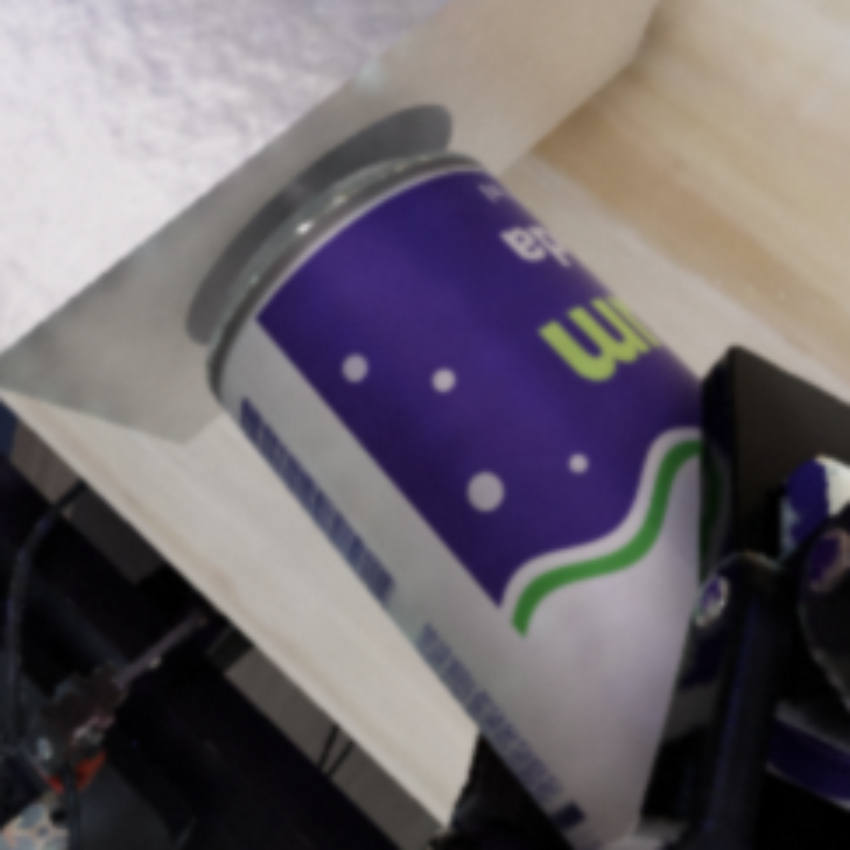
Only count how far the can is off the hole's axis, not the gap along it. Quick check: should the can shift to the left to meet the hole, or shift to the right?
It should shift to the right.
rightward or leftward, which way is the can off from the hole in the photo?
leftward
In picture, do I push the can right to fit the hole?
Yes
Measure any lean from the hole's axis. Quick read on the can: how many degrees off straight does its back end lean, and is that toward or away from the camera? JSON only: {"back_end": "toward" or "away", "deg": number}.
{"back_end": "toward", "deg": 11}
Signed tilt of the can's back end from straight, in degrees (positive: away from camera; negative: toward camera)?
-11°
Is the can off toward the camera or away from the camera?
toward the camera
